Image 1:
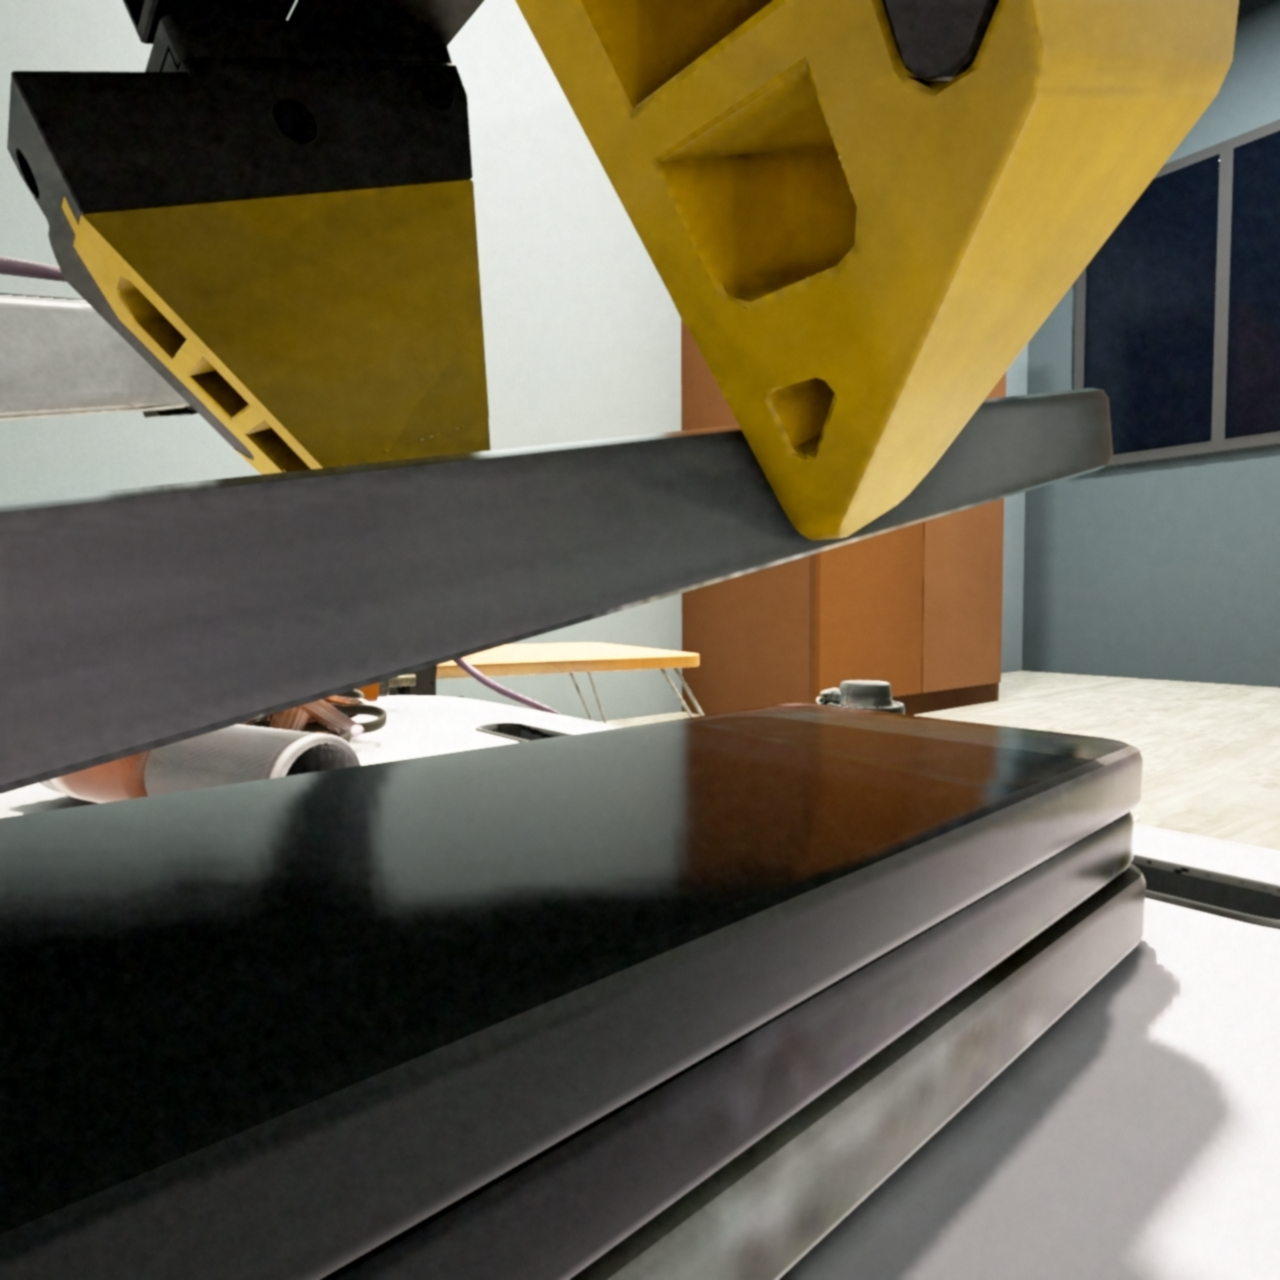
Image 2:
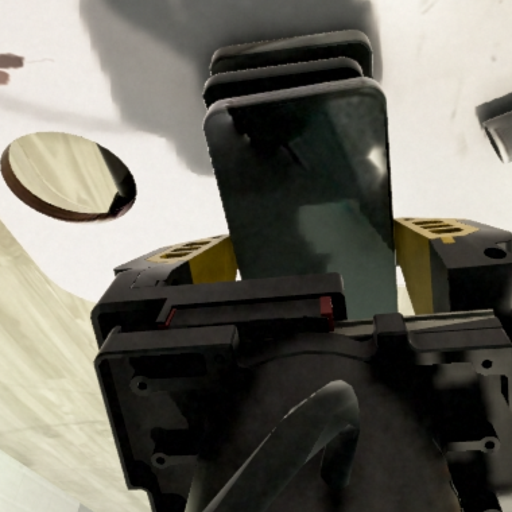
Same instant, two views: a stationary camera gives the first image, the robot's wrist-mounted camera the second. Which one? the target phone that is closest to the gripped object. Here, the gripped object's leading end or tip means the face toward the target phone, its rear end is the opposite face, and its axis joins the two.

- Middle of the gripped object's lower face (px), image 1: (601, 570)
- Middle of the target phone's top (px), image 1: (650, 779)
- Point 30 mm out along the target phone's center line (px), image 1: (649, 546)
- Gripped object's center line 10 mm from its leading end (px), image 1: (586, 492)
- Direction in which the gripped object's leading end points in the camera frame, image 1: [0.18, 0.97, 0.17]
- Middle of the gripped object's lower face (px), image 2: (312, 233)
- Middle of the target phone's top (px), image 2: (303, 198)
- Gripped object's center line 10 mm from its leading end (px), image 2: (313, 247)
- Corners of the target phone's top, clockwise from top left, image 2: (197, 87), (363, 63), (376, 274), (265, 285)
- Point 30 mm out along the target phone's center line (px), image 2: (306, 245)
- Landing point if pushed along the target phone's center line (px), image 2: (309, 191)
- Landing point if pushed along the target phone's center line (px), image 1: (602, 780)
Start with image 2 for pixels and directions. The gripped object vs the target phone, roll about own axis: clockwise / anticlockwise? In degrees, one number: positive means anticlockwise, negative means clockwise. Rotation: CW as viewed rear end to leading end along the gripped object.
-1
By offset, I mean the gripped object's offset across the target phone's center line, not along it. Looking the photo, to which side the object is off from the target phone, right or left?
Right
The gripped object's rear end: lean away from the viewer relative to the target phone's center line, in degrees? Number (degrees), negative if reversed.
-12
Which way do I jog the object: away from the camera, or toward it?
away
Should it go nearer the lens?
No
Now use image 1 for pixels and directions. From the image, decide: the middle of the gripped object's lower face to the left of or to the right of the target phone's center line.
Left
